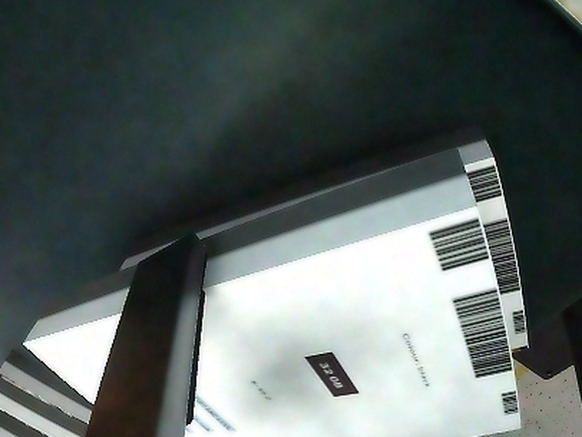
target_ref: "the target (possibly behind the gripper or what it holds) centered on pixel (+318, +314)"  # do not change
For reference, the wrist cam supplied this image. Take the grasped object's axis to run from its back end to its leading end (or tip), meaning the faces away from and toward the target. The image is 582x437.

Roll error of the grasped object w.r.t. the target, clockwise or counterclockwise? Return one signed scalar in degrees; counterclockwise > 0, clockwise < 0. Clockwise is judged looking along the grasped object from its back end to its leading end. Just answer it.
1.1
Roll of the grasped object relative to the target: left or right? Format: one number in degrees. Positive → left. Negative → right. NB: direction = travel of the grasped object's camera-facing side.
1.1
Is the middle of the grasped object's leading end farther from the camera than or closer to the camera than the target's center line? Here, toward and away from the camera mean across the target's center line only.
Closer
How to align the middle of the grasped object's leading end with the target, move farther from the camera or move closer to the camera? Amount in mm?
Farther, 7.8 mm
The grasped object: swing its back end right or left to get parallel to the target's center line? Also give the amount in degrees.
Left, 1.5°
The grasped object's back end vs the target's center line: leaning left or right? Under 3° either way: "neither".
neither
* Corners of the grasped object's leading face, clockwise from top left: [52, 298], [457, 147], [513, 367], [179, 416]
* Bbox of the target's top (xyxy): [112, 156, 529, 393]
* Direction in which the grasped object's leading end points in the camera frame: [0.25, -0.68, 0.69]
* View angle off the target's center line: 48.3°
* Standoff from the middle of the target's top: 21.9 mm
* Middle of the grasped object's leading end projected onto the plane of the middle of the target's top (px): [281, 291]
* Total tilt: 1.6°
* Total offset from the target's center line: 17.7 mm
